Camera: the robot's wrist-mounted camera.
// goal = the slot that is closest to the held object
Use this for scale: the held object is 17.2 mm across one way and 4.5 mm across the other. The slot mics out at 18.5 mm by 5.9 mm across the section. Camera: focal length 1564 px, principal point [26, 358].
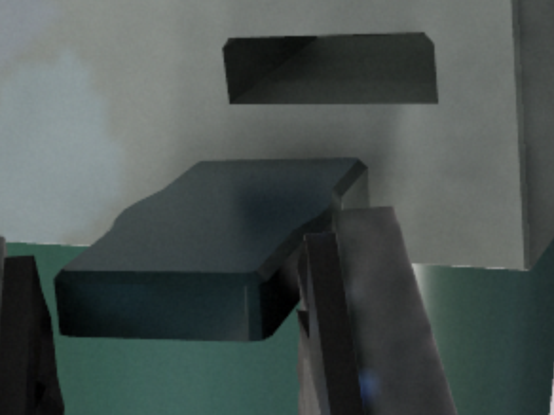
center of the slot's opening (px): [326, 69]
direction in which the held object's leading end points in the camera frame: [0.40, -0.34, 0.85]
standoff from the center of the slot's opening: 3.8 mm
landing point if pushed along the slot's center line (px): [299, 167]
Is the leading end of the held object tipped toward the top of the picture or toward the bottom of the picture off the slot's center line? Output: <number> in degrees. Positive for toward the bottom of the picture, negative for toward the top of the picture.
+8
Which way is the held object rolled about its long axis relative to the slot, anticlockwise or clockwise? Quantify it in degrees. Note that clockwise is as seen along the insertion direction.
1 degree clockwise
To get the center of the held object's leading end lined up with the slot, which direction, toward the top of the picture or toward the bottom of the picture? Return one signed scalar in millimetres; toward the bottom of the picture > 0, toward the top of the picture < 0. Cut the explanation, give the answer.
-9.2
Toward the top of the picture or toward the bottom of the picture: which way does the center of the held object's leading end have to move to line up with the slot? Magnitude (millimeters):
9.2 mm up
